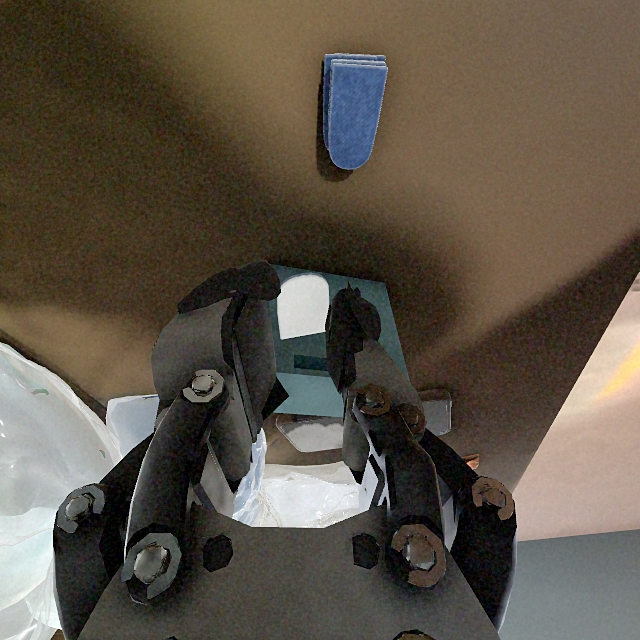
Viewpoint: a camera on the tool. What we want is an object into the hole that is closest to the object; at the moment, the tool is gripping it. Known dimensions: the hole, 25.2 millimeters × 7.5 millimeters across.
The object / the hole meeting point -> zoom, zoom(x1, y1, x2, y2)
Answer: zoom(160, 230, 360, 430)
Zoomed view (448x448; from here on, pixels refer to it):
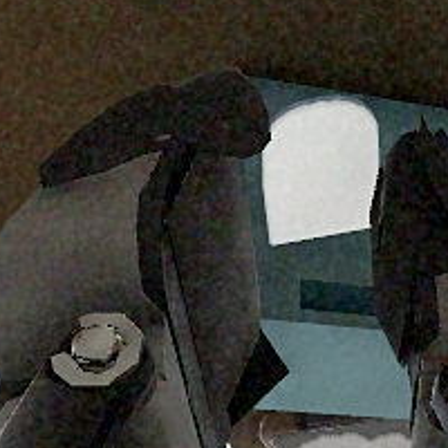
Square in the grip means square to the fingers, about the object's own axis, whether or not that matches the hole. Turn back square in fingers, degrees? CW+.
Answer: +12°
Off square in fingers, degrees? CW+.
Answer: -12°
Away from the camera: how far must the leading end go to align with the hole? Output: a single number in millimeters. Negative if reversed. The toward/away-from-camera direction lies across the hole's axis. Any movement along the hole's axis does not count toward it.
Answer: 7.8
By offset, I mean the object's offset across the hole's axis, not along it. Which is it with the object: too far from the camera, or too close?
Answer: Too close to the camera, 7.8 mm.
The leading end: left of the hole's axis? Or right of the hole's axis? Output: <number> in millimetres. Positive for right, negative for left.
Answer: -11.3
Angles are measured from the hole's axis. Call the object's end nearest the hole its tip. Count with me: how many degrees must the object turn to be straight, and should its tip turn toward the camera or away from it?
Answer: 13 degrees, toward the camera.
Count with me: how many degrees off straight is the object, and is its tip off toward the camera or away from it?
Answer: 13 degrees, away from the camera.
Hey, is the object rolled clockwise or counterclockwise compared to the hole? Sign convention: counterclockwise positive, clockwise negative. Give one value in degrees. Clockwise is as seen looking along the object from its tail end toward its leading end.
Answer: 11
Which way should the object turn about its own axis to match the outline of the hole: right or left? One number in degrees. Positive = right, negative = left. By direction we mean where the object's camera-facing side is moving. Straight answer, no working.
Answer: -11
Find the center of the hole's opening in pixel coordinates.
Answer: (358, 299)
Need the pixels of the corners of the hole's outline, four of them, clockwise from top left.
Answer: (299, 278), (413, 291), (417, 320), (299, 308)
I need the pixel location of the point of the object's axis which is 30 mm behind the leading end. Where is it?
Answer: (319, 130)
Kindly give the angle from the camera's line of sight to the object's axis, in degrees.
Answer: 31°
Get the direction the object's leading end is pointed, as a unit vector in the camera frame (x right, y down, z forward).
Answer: [-0.02, 0.54, 0.84]
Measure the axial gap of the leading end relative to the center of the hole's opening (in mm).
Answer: 24.5 mm
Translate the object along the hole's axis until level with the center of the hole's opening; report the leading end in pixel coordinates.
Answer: (296, 306)
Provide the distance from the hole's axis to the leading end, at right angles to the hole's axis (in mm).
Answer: 13.7 mm
